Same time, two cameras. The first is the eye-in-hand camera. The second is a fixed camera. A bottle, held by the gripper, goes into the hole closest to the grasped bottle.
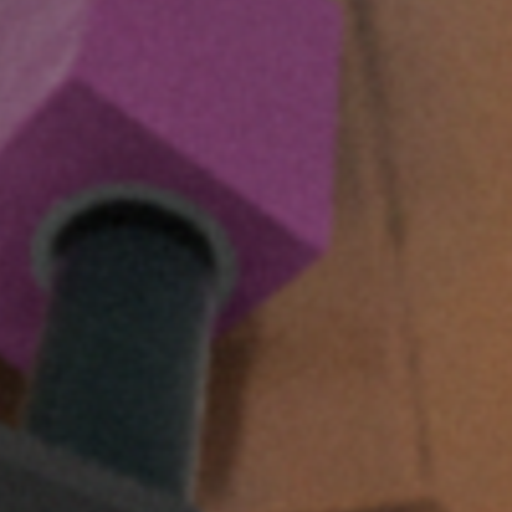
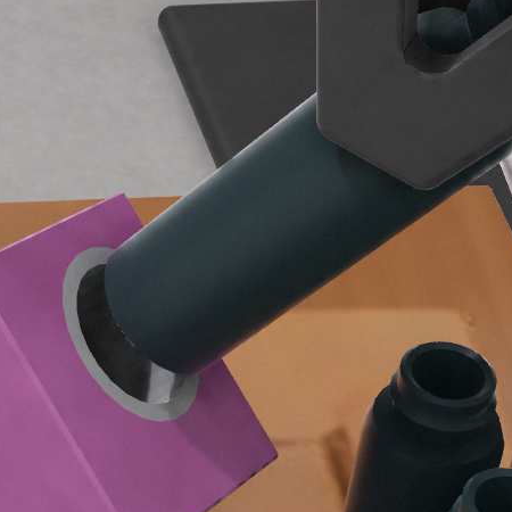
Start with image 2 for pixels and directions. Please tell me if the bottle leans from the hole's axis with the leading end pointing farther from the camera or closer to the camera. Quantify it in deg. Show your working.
If it were straight, the bottle would be seen about 56° from end-on
It's seen about 53° from end-on
Its rear end leans 56 - 53 = 3° closer to the camera, so its leading end points farther from the camera
Final answer: Farther, 3 degrees
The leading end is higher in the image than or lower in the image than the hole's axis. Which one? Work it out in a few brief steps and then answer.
Leading end at [158, 311], hole at [132, 333]
Gap along the axis ≈ 5.1 mm
Pushed straight in, it lands at [129, 328]
Its miss has a component of 5.7 px up in the image
Scale that way ≈ 7.93 px/mm
Offset = 5.7 / 7.93 = 0.7 mm
Final answer: Higher
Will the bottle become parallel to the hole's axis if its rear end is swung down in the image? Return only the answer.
Yes
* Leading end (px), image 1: [131, 290]
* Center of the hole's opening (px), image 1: [132, 265]
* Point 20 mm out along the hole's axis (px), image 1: [111, 385]
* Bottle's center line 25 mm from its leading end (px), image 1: [107, 435]
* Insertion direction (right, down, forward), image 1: [0.19, -0.68, 0.71]
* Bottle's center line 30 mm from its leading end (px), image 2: [323, 188]
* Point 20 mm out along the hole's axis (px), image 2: [248, 264]
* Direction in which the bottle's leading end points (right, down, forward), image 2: [-0.65, 0.48, 0.59]
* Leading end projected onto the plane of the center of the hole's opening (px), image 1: [136, 261]
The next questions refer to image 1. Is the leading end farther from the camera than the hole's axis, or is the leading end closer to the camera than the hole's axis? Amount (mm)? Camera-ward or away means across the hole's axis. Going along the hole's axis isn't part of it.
Closer, 0.6 mm
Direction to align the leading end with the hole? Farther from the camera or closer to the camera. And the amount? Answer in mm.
Farther, 0.6 mm
